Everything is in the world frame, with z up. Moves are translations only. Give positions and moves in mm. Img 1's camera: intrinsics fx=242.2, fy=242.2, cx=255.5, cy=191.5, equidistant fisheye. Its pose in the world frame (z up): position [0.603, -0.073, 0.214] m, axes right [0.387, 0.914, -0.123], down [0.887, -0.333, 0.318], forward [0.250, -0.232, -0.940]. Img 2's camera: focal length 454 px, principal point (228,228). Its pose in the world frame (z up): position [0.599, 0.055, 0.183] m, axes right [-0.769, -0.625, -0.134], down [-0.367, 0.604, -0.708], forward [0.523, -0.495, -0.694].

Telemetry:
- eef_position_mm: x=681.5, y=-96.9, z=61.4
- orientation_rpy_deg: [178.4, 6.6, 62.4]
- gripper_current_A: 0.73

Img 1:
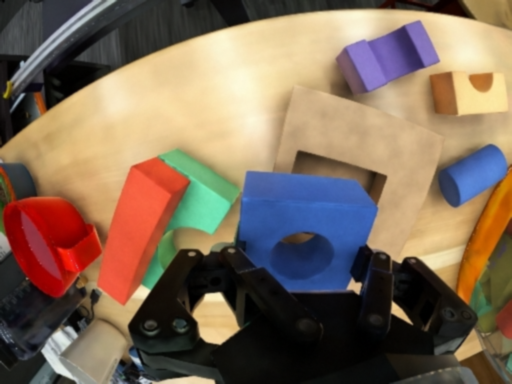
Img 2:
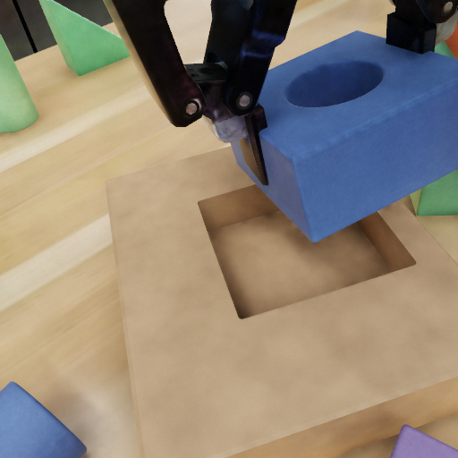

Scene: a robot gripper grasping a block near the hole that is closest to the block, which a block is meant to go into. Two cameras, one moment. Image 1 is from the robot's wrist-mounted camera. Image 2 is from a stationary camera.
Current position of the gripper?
x=681.5, y=-96.9, z=61.4
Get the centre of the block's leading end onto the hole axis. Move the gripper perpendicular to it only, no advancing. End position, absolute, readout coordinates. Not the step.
x=689.5, y=-69.1, z=61.4
